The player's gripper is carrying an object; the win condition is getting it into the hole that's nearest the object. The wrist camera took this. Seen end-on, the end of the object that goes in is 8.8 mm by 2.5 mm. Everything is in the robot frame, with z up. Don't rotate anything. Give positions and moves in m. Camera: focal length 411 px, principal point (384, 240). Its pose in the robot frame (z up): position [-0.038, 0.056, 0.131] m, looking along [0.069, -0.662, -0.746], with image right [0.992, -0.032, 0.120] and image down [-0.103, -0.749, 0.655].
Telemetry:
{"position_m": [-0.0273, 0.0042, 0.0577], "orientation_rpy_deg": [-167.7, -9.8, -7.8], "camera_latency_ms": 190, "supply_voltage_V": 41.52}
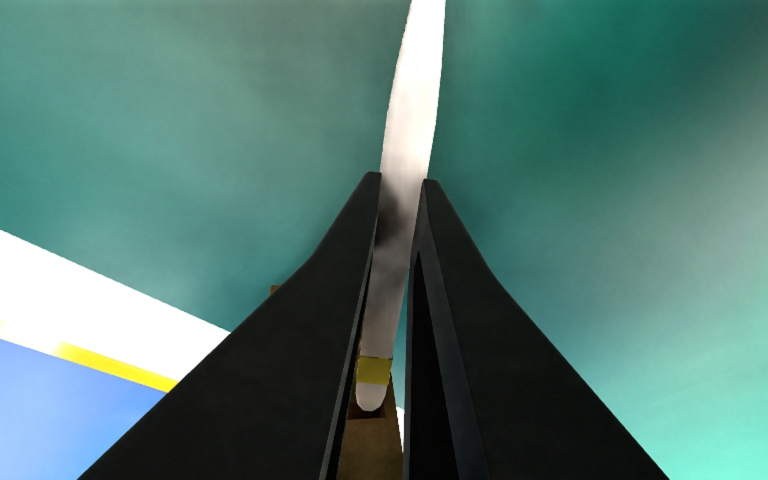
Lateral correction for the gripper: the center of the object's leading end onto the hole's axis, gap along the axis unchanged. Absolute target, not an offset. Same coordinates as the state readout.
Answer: [-0.0281, 0.0043, 0.0576]
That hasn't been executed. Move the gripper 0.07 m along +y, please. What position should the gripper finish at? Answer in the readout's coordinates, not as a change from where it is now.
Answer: [-0.0273, 0.0742, 0.0577]
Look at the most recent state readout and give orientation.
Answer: [-167.7, -9.8, -7.8]
